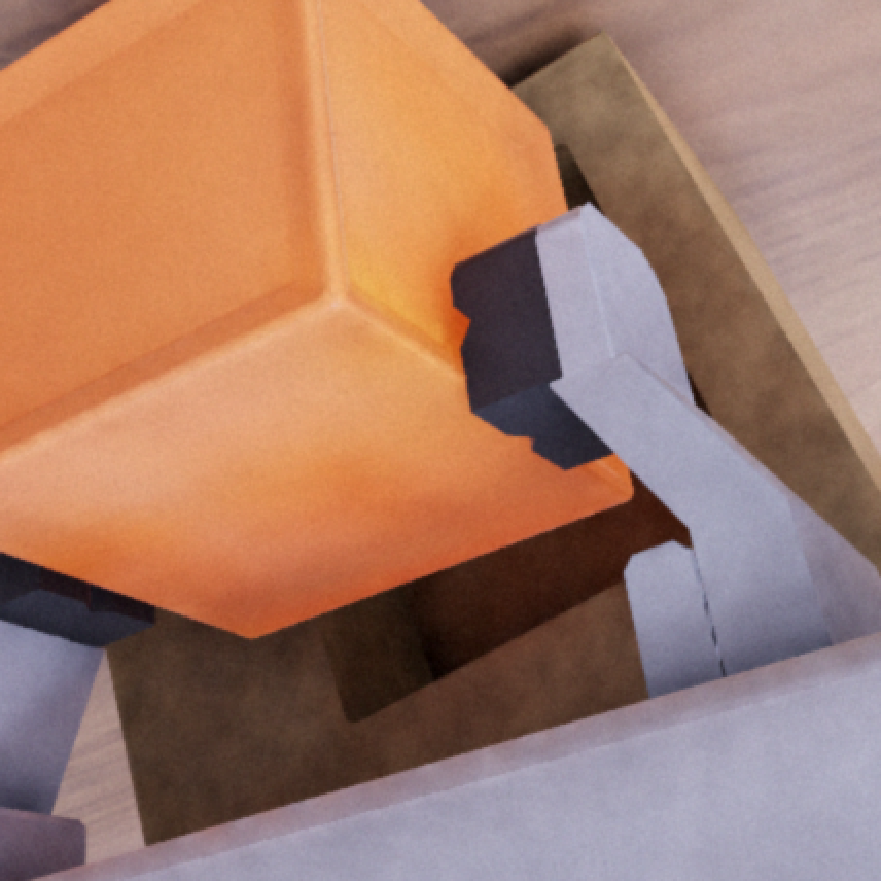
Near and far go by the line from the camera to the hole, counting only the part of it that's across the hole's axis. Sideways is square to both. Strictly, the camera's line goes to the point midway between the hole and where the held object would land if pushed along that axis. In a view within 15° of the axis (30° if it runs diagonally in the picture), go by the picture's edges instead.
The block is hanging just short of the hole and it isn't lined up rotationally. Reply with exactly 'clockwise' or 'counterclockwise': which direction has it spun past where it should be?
clockwise
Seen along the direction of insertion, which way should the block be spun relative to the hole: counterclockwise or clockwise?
It should be spun counterclockwise.
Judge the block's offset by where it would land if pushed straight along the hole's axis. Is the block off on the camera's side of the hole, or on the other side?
the other side
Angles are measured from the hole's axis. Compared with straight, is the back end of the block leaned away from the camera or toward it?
Away from the camera
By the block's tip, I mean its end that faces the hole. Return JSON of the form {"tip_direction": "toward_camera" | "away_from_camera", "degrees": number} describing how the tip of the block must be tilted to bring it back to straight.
{"tip_direction": "away_from_camera", "degrees": 8.0}
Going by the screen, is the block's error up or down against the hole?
The error is up on the screen.
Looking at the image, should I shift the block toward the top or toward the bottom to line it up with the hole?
Shift it toward the bottom of the image.
